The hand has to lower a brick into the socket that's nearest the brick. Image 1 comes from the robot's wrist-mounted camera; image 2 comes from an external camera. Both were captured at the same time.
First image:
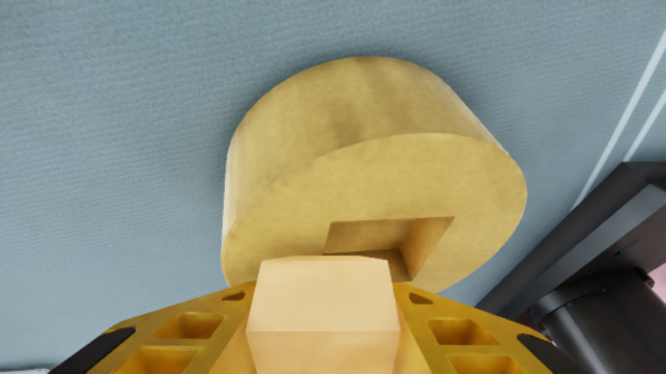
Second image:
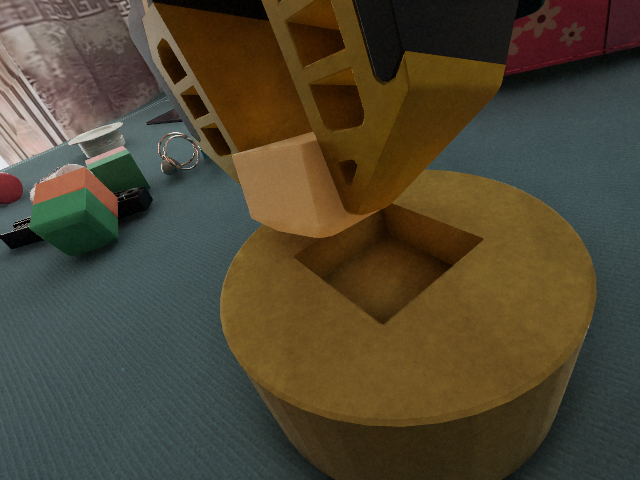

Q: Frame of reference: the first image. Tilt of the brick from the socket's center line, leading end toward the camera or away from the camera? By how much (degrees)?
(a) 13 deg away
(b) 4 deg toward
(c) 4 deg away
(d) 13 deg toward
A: a

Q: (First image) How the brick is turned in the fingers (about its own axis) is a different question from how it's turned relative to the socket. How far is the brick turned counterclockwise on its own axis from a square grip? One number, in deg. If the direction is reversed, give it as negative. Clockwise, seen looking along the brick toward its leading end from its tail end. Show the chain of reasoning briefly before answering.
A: Across its leading end, its midline runs from (279, 285) to (372, 284)
Square in the fingers, that would run from (279, 285) to (372, 285)
So it's rolled about 0°
=> 0

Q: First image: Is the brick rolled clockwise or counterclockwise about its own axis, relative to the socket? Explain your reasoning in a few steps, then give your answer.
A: Across its leading end, its midline runs from (279, 285) to (372, 284)
Matched to the socket, that would run from (279, 280) to (371, 289)
So it's rolled about 9° counterclockwise
=> counterclockwise

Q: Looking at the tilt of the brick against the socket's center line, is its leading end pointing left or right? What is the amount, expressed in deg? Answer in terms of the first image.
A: right, 8 deg
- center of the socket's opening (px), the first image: (378, 256)
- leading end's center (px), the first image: (326, 285)
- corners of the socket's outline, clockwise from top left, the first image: (330, 221), (455, 216), (412, 281), (313, 291)
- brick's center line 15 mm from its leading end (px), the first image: (325, 332)
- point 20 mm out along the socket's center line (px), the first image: (399, 319)
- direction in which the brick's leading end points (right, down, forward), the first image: [0.00, -0.58, 0.82]
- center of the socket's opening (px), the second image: (381, 248)
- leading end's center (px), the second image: (328, 218)
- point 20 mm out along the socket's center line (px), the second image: (371, 184)
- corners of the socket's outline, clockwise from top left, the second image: (292, 256), (381, 199), (484, 238), (382, 325)
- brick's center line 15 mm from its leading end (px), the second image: (316, 169)
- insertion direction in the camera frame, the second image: [0.23, 0.78, 0.58]
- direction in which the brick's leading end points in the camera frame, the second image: [0.22, 0.91, 0.35]
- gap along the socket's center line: 5.8 mm
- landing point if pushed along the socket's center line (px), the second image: (332, 233)
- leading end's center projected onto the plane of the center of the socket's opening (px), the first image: (322, 268)
